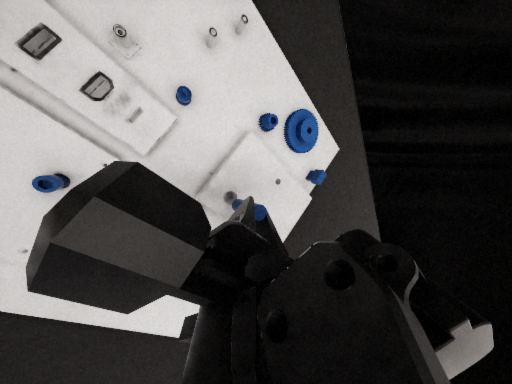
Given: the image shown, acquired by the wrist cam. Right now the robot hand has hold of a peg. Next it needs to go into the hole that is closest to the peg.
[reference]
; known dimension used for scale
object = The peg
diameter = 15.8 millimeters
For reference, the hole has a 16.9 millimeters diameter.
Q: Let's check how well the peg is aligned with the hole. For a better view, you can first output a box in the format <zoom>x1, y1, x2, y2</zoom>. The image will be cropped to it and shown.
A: <zoom>180, 150, 280, 250</zoom>
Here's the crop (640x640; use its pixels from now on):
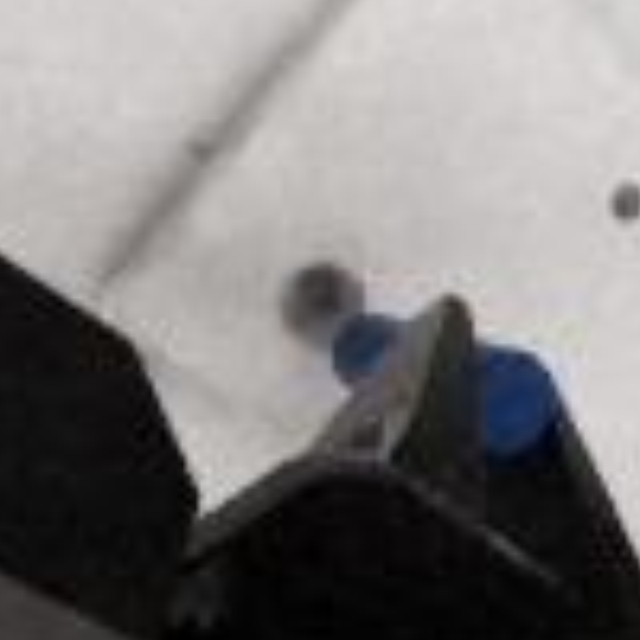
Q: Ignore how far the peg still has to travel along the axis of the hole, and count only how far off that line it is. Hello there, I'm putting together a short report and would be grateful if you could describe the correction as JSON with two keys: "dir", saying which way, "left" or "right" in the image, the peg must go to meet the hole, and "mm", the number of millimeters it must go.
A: {"dir": "left", "mm": 4.3}
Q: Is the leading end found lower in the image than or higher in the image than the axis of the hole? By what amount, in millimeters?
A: 6.7 mm lower
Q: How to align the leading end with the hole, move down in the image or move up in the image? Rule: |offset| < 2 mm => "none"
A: Up
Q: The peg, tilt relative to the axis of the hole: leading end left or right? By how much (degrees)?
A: 3° left
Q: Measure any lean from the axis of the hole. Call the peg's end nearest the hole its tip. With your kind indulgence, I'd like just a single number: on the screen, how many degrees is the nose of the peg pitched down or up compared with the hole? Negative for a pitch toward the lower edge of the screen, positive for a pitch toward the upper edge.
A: -6°
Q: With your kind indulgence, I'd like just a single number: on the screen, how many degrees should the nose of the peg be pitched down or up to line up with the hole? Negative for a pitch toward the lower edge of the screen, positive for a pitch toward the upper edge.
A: +6°
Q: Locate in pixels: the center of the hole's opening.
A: x=324, y=306
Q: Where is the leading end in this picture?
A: x=370, y=354
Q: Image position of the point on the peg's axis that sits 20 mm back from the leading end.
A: x=419, y=371
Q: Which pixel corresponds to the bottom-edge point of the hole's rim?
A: x=325, y=349
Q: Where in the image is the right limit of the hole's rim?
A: x=365, y=301
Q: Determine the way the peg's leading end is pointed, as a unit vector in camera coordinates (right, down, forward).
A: [-0.51, -0.07, 0.86]
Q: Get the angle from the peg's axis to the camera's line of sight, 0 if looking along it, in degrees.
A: 26
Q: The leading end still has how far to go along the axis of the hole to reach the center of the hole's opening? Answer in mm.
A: Unclear at this size: probably 0 to 17 mm. A closer look would help.
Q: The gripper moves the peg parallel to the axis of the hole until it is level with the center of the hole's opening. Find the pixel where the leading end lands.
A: x=346, y=337
